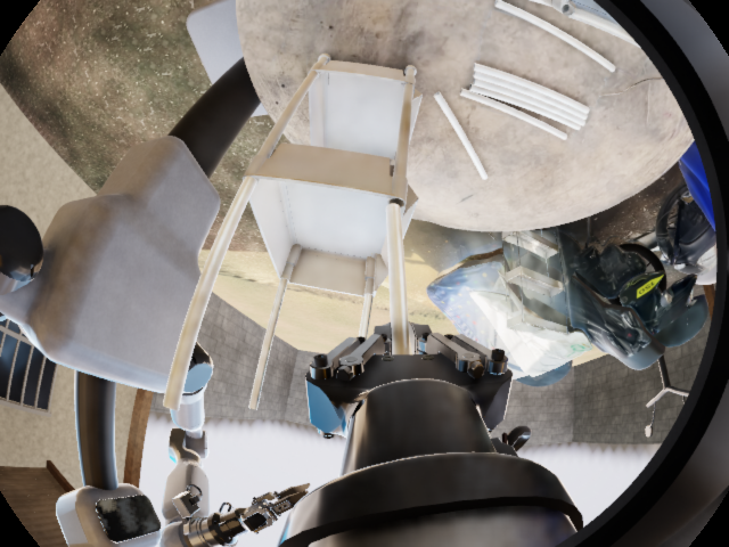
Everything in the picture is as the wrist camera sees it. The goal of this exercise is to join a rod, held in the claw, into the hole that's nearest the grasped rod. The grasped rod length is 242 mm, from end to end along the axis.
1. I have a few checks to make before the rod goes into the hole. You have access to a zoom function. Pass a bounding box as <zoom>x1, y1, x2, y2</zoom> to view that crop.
<zoom>340, 160, 460, 280</zoom>
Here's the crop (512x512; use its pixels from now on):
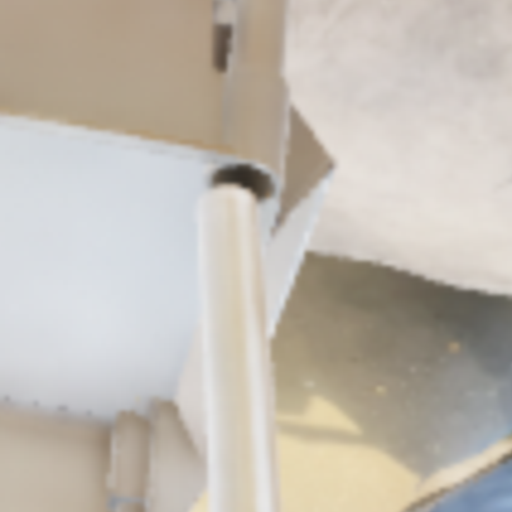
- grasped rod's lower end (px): (227, 204)
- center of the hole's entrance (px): (242, 185)
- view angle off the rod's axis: 50°
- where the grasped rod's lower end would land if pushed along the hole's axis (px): (228, 193)
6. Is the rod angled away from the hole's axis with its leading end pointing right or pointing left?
left
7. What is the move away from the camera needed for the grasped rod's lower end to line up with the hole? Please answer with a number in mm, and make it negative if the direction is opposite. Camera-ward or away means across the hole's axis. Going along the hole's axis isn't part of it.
-3.4
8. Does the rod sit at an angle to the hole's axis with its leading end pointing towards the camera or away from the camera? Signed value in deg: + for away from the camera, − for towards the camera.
1
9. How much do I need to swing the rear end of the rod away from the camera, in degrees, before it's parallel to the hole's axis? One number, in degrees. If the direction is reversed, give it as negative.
1
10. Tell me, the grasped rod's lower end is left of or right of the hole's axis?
left
